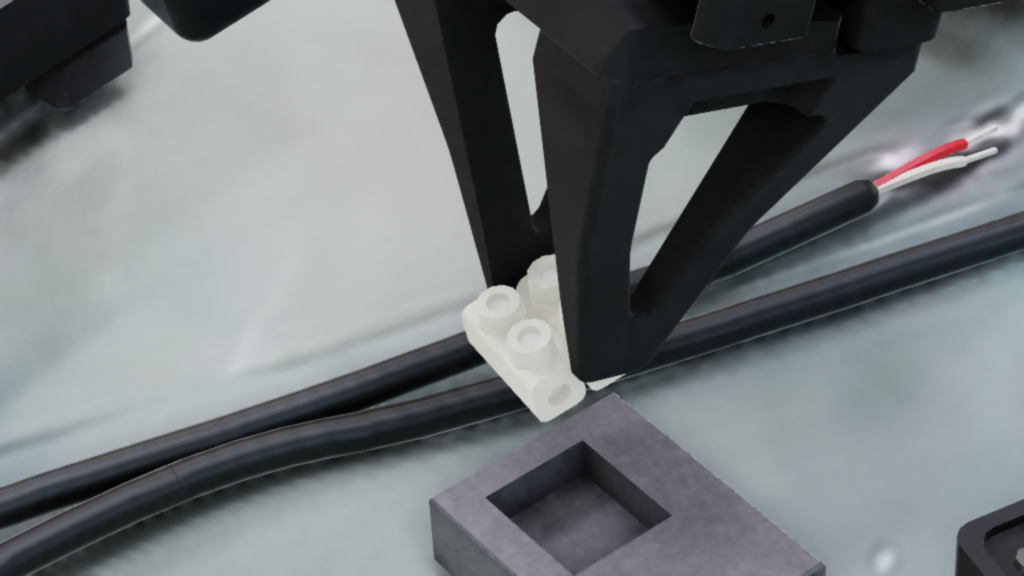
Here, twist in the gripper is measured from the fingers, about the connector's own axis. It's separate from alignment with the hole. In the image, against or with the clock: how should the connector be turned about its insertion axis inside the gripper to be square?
against the clock
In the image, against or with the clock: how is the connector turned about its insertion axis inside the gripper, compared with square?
with the clock
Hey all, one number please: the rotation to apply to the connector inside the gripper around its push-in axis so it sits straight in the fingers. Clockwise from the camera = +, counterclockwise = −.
-4°
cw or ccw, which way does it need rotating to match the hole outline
ccw
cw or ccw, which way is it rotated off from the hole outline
cw
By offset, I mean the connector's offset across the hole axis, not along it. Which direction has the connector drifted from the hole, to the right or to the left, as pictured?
It has drifted to the left.
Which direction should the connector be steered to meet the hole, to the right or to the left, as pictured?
It should be steered to the right.
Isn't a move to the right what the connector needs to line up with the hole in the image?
Yes
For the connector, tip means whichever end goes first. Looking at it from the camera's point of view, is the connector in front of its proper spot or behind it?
behind
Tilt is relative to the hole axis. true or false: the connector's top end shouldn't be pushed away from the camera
false
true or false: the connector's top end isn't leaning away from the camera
true
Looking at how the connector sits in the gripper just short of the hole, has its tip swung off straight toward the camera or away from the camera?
Its tip has swung 6° away from the camera.
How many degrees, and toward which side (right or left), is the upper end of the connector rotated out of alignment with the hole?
8° to the left
